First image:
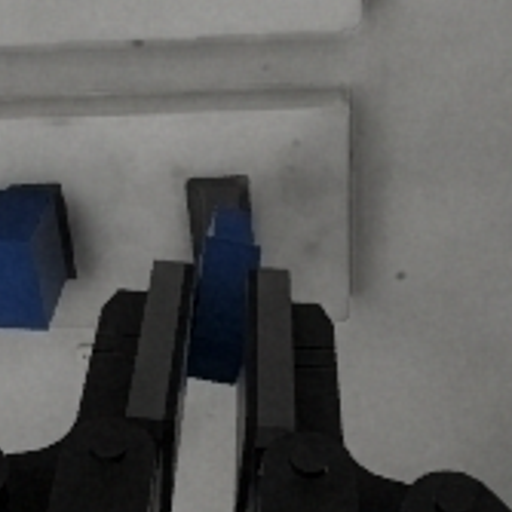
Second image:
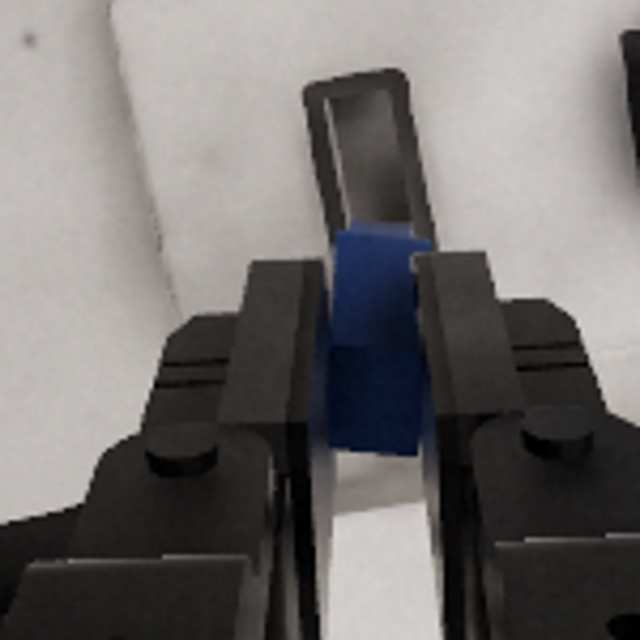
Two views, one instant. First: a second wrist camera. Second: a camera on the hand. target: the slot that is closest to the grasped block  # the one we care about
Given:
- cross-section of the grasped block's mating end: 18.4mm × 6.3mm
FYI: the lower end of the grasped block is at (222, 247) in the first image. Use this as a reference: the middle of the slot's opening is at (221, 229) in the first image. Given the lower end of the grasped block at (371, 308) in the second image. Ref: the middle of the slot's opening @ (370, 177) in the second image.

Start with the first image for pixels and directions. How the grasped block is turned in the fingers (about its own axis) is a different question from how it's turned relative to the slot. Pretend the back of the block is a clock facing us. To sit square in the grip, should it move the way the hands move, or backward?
It should move backward, 9°.

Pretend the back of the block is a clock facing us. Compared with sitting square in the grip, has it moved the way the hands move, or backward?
It has moved the way the hands move, 9°.

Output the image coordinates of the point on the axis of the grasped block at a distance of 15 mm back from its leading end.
(218, 308)

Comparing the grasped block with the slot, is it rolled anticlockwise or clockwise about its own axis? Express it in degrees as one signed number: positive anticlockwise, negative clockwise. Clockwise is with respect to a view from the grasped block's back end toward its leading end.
-16

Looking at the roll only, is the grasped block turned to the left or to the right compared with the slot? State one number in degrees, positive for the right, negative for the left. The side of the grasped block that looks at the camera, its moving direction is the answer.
+16

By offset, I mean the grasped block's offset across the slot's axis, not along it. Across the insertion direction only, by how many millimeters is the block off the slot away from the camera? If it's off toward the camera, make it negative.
-8.5 mm

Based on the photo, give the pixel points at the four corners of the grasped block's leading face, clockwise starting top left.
(216, 205), (252, 212), (229, 287), (194, 281)

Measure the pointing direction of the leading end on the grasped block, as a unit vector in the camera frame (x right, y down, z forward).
[0.07, -0.53, 0.84]

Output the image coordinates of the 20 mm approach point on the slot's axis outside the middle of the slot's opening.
(216, 295)

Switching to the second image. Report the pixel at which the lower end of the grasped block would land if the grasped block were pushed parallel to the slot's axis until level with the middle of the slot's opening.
(369, 249)

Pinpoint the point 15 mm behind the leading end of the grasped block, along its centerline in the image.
(373, 356)

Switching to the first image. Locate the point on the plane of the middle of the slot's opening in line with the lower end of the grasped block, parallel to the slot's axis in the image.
(226, 193)

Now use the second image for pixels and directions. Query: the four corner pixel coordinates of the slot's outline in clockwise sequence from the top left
(321, 99), (389, 88), (418, 253), (352, 264)

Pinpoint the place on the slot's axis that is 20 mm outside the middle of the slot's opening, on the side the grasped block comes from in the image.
(372, 240)

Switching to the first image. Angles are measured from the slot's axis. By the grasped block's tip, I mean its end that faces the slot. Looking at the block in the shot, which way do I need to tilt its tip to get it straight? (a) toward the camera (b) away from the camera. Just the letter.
b

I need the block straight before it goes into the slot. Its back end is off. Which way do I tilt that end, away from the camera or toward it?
Toward the camera.
